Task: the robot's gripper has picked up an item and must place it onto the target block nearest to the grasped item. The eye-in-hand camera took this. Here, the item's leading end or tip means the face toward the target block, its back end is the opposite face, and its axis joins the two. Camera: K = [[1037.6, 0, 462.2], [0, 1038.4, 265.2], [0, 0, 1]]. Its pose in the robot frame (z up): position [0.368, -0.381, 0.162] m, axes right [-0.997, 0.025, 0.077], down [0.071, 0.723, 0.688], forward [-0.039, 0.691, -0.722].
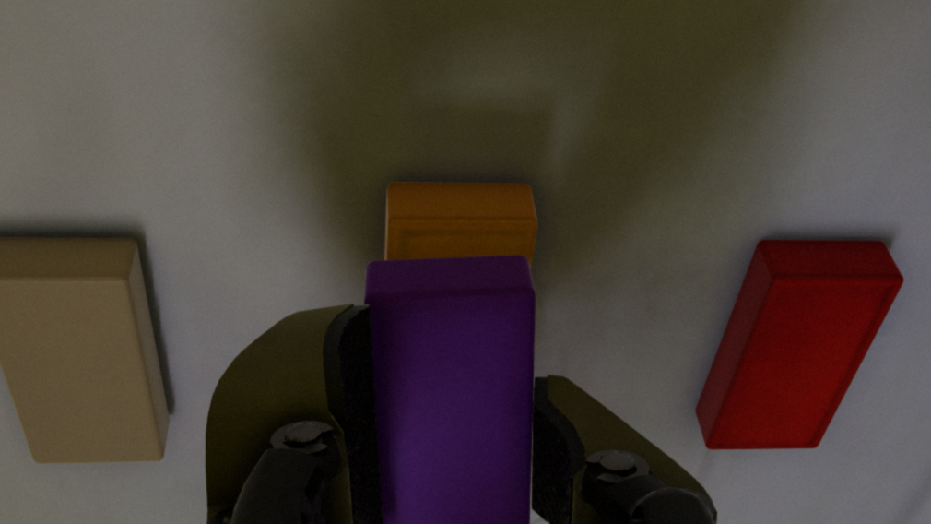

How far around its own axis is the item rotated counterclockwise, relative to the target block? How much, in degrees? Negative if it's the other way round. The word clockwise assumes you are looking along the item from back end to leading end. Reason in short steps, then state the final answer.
Across its leading end, its midline runs from (374, 391) to (525, 384)
Matched to the target block, that would run from (374, 386) to (525, 388)
So it's rolled about 4° counterclockwise
=> 4
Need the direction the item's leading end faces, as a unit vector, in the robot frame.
[-0.01, 0.22, -0.98]
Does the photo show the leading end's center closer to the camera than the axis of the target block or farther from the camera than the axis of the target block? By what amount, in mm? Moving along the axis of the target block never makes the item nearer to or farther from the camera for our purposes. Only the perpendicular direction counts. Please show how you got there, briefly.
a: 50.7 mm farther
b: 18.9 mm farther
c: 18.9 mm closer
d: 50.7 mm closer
Leading end at (450, 387), target block at (449, 374)
Gap along the axis ≈ 19.4 mm
Pushed straight on, it lands at (444, 315)
Its miss has a component of 59.3 px closer to the camera
Scale that way ≈ 3.13 px/mm
Offset = 59.3 / 3.13 = 18.9 mm
=> c
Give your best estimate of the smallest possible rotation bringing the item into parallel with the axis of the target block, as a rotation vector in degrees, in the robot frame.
[-13, -1, 0]
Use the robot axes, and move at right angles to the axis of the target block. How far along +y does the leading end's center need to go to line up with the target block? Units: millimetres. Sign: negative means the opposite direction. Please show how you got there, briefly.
Move right ≈ 0.0 mm, along [-1.00, -0.02, 0.00]
Move farther from the camera ≈ 19.0 mm, along [-0.02, 1.00, 0.00]
y: 0.0 × -0.02 + 19.0 × 1.0 = 19.0 mm
=> 19.0
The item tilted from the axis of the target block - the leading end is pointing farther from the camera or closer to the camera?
Farther
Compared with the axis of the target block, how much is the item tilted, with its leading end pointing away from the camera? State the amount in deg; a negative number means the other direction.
13
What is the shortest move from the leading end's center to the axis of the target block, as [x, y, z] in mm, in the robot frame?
[-0.5, 19.0, 0.0]
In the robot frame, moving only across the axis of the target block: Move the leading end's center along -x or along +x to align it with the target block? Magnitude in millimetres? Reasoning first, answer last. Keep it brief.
Move right ≈ 0.0 mm, along [-1.00, -0.02, 0.00]
Move farther from the camera ≈ 19.0 mm, along [-0.02, 1.00, 0.00]
x: 0.0 × -1.0 + 19.0 × -0.02 = -0.4 mm
=> 0.4 mm -x
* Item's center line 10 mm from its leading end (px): (452, 420)
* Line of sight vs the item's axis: 38°
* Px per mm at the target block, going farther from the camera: 3.0
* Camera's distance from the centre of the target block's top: 23.0 cm
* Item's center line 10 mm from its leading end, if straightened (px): (454, 429)
